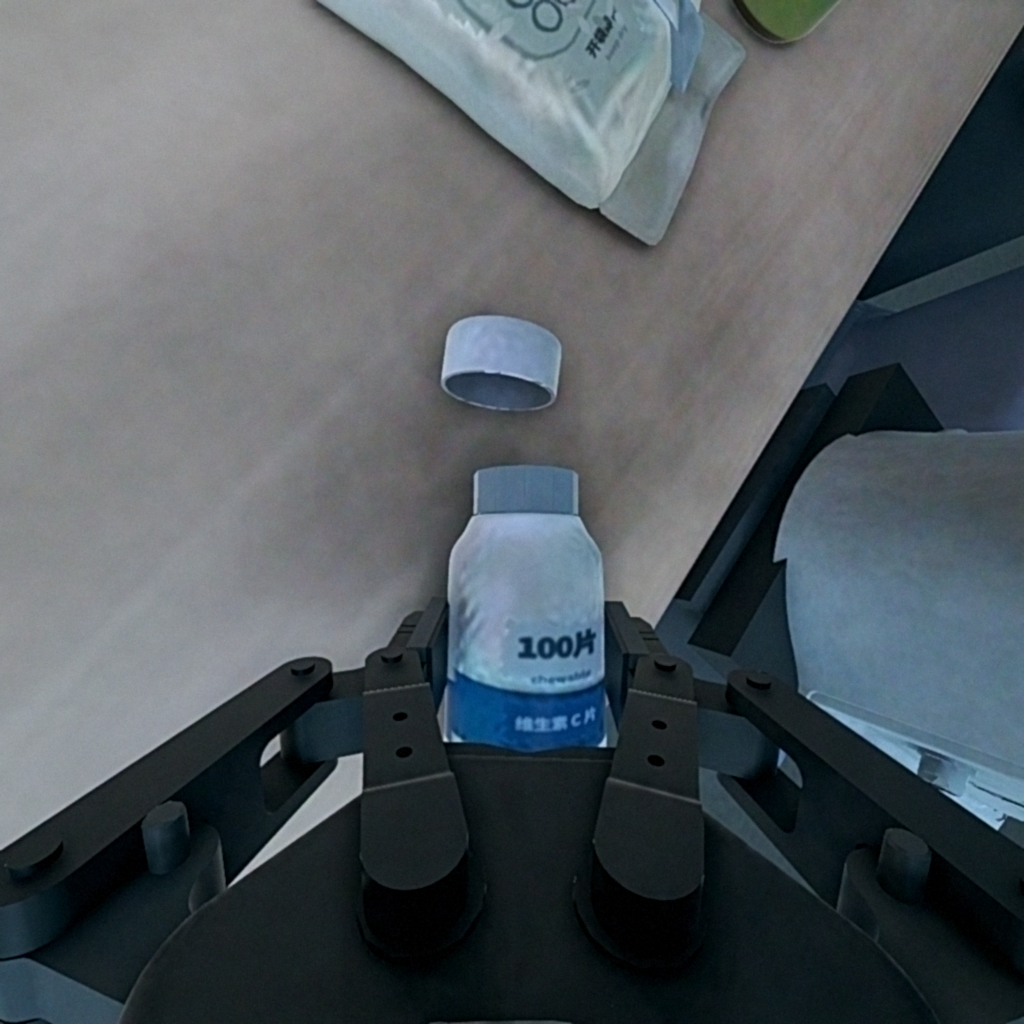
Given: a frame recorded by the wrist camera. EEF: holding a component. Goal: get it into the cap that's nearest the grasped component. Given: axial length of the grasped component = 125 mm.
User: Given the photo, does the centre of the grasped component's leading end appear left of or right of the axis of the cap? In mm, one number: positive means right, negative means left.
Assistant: 12.2
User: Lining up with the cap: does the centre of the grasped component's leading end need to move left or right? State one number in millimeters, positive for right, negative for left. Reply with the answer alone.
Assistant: -12.2
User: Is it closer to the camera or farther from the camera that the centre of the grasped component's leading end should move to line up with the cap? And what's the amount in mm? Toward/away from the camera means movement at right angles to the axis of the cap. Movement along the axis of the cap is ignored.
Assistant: Closer, 1.2 mm
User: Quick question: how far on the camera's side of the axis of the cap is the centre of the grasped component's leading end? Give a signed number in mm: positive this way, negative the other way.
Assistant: -1.2
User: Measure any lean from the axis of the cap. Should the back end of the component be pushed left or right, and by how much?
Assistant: Left, 6.7°
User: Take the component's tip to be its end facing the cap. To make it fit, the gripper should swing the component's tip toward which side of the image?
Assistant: Right
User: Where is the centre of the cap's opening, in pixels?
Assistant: (498, 392)
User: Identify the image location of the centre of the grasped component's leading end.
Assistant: (525, 474)
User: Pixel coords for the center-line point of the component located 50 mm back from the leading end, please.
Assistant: (525, 631)
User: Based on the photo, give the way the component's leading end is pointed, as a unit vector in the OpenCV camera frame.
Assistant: [0.01, -1.00, 0.09]
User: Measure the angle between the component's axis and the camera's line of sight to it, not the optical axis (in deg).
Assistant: 80.6°
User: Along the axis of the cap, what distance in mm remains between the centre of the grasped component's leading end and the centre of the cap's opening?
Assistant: 25.3 mm
